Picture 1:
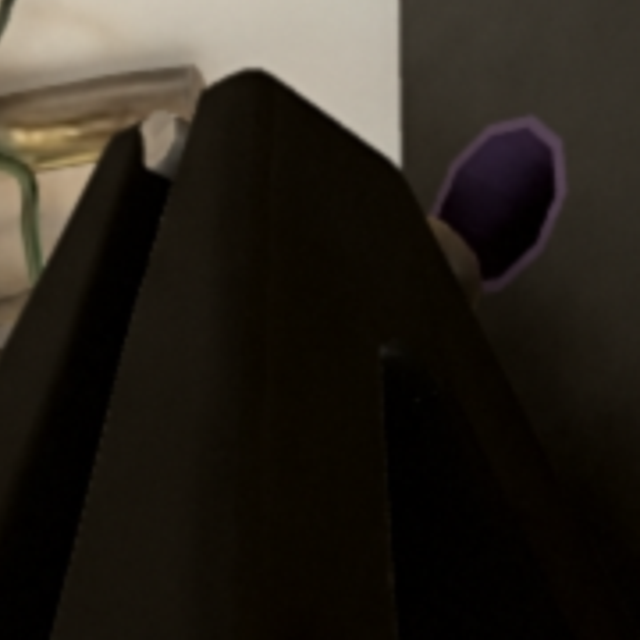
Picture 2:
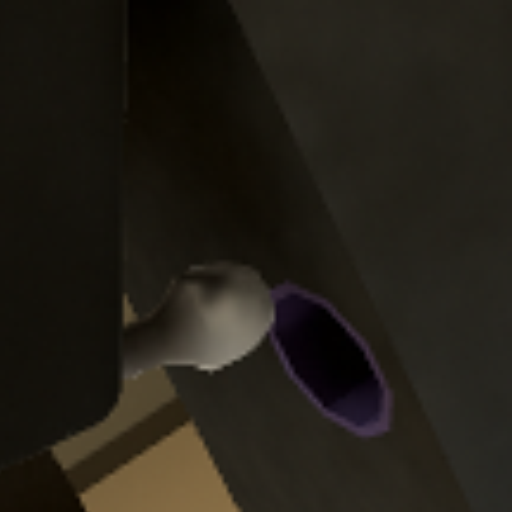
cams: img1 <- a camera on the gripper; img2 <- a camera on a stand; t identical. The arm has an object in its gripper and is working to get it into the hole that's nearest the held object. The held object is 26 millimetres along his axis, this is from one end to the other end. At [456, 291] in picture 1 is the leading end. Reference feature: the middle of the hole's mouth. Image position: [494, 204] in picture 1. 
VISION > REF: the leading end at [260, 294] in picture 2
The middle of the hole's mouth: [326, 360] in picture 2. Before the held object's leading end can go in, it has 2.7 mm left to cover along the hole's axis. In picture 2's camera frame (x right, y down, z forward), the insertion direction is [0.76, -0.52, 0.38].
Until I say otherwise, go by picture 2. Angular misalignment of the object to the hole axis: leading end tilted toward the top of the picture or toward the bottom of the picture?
down
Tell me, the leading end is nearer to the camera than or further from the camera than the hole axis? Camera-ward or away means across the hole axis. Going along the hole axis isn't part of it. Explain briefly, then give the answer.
Picture 2: leading end at [260, 294], hole at [326, 360]
Picture 1: leading end at [456, 291], hole at [494, 204]
Let g be the gap along the axis, d the offset away from picture 2's camera, and s the offset downward in picture 2
s ≈ -6.0 mm
In picture 2 it looks 0.8 mm out along the axis: 0.9 g + 0.43 d + 0.01 s = 0.8
In picture 1 it looks 5.7 mm across the axis (down is positive): -0.9 d - 0.43 s = 5.7
Solving: g = 2.6 mm, d = -3.5 mm
So: nearer
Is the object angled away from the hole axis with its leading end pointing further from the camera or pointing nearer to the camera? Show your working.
If it were straight, the object would be seen about 65° from end-on
It's seen about 72° from end-on
Its tail end leans 72 - 65 = 7° further from the camera, so its leading end points nearer to the camera
So: nearer
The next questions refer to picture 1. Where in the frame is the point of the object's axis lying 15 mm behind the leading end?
[294, 212]
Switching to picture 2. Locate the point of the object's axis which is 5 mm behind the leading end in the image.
[190, 325]
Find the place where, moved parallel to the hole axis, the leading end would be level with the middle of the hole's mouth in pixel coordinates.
[291, 272]
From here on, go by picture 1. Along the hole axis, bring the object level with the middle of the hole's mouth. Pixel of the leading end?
[488, 306]
